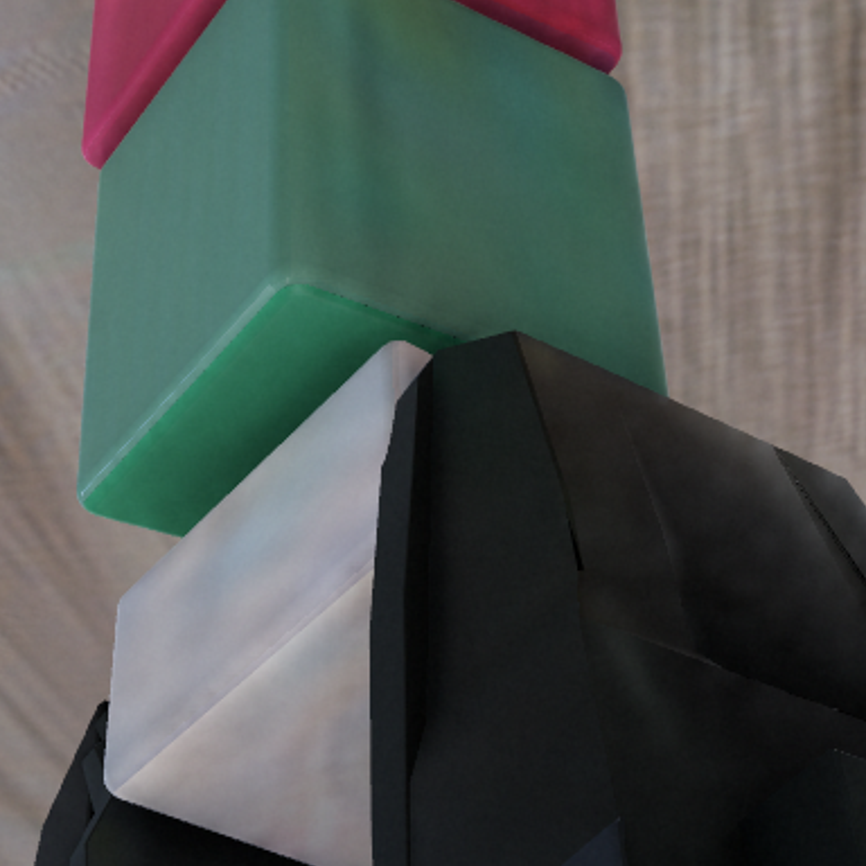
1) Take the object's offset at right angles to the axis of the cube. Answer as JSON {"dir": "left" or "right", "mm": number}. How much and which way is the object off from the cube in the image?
{"dir": "right", "mm": 4}
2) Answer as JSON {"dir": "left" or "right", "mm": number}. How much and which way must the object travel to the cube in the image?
{"dir": "left", "mm": 4}
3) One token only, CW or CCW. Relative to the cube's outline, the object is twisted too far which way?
CW
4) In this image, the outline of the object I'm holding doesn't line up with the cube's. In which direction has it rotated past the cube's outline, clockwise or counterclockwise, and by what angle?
Clockwise, 5.7°.
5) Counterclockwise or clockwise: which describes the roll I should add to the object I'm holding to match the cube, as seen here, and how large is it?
Counterclockwise, 5.7°.
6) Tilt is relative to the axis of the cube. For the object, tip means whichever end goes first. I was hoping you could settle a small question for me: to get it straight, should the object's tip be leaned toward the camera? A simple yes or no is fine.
Yes
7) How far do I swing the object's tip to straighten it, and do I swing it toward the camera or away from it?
10.5°, toward the camera
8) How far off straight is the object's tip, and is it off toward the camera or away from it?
10.5°, away from the camera
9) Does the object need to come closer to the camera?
Yes.
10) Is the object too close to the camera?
No.
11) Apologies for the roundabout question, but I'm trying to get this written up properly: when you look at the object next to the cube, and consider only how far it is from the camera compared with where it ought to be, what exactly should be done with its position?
Move it closer to the camera
